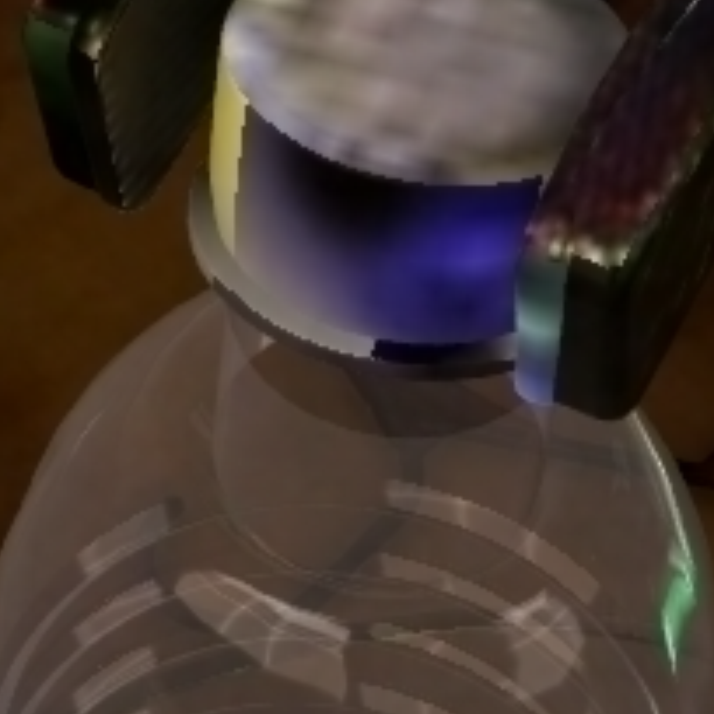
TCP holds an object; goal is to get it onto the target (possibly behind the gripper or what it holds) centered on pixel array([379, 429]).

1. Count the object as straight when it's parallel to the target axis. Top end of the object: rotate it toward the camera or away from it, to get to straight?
Toward

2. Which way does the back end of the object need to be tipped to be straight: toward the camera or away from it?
The back end needs to be tipped toward the camera.

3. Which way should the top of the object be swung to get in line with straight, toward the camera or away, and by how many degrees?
Toward the camera, 10°

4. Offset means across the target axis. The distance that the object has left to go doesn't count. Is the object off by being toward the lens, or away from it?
Away from the lens, 3.9 mm.

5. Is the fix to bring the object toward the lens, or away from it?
Toward the lens, 3.9 mm.
